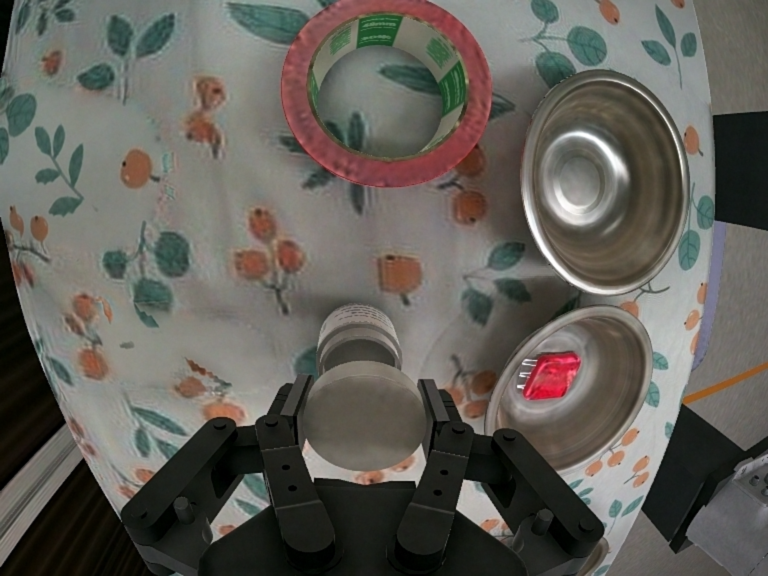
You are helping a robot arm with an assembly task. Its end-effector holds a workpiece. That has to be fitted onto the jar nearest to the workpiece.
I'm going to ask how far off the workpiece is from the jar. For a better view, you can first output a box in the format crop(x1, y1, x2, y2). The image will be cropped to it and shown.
crop(250, 300, 430, 480)
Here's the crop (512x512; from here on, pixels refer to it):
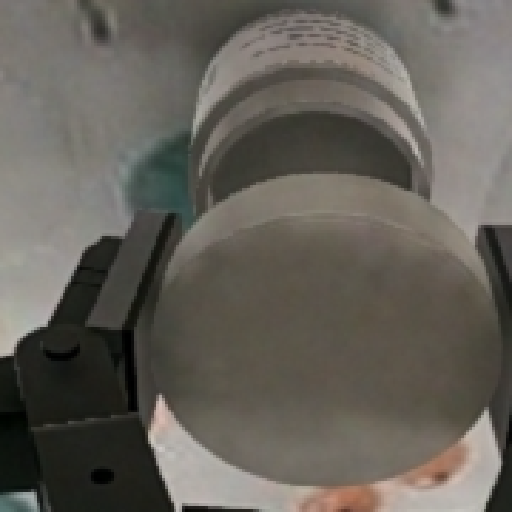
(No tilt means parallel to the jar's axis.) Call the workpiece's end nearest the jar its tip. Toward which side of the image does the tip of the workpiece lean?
Right
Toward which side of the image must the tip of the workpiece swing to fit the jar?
Left
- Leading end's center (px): [326, 317]
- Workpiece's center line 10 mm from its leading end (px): [326, 356]
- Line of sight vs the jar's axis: 28.0°
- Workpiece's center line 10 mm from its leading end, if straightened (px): [329, 355]
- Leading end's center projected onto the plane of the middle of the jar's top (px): [317, 210]
